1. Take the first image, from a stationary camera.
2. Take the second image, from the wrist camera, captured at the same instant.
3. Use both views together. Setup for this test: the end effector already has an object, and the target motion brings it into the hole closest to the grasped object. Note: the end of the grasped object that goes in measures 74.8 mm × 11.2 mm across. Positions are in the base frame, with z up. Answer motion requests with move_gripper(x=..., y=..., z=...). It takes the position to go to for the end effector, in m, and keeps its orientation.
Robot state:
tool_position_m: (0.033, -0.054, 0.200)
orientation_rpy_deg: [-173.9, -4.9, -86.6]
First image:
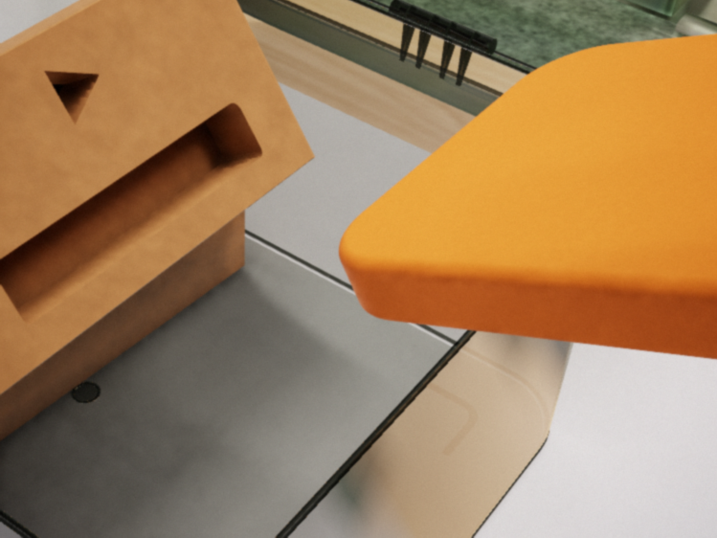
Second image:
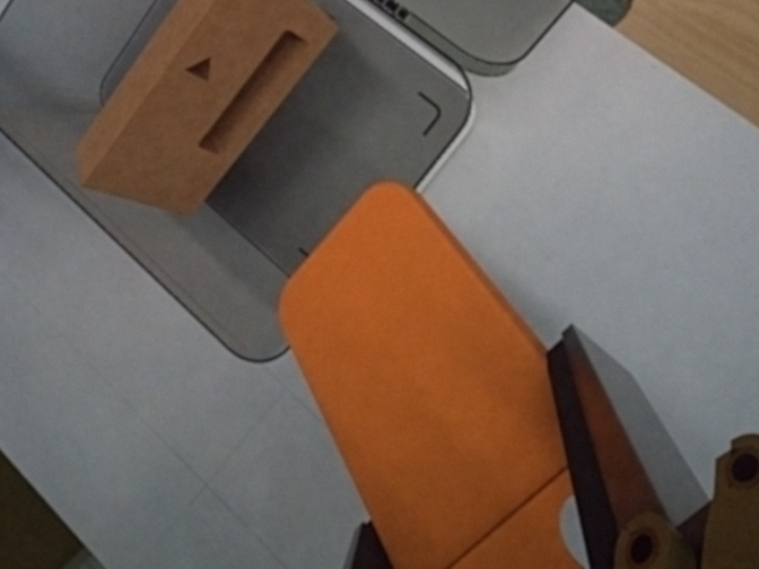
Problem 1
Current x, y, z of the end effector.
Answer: (0.033, -0.054, 0.200)
